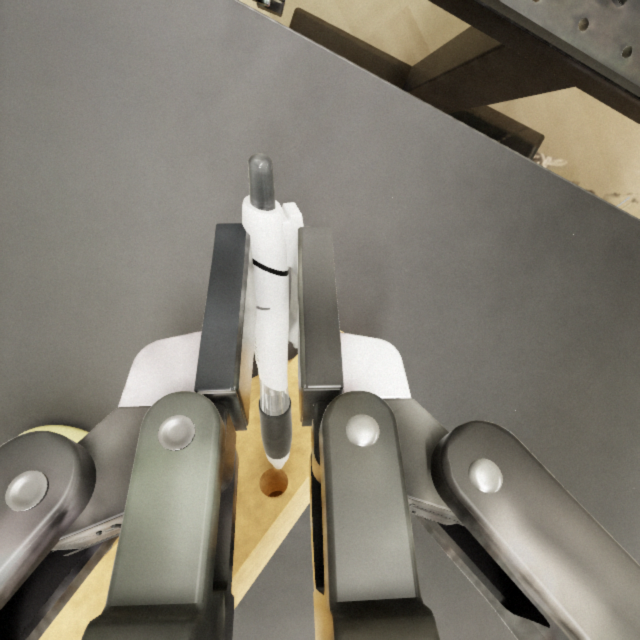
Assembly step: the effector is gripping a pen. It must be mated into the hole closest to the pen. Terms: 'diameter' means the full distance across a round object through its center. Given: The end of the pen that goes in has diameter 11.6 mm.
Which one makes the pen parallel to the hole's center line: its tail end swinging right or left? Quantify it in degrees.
left, 1°
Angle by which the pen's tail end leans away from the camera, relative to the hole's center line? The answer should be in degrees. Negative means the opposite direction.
-1
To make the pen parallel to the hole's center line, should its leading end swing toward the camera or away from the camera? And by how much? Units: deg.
toward, 1°
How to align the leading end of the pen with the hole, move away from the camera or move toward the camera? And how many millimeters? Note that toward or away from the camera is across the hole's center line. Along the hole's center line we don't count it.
toward, 6.7 mm
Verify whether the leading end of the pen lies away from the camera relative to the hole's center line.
yes
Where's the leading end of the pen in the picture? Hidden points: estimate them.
[278, 465]
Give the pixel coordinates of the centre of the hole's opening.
[273, 482]
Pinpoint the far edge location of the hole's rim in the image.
[271, 468]
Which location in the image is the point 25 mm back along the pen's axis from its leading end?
[277, 439]
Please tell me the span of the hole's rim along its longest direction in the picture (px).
30 px
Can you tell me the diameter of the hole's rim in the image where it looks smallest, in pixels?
28 px
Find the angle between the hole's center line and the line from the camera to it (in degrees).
21°
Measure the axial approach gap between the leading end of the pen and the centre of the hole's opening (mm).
0.8 mm
